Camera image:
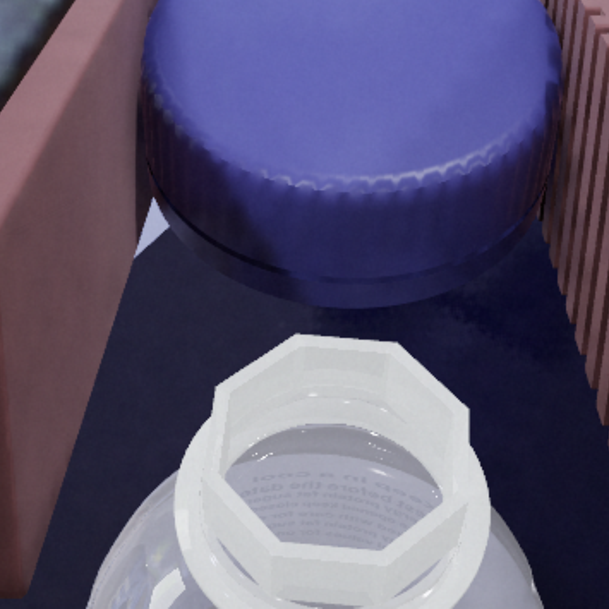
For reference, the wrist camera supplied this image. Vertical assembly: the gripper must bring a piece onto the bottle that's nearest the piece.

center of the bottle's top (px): [338, 442]
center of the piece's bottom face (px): [347, 152]
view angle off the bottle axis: 32°
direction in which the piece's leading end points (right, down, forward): [-0.02, 0.66, 0.75]
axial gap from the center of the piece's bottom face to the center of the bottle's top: 31.2 mm
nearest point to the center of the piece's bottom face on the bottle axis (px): [362, 219]
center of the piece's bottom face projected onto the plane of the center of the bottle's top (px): [327, 379]
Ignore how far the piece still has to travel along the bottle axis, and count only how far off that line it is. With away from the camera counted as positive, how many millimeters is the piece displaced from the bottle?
6.9 mm
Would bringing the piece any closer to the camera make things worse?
No
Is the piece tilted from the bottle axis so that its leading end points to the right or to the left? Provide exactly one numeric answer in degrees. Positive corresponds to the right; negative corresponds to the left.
1
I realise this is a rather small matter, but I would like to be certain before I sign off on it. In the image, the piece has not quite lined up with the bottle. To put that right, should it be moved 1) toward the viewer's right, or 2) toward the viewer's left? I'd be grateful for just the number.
1
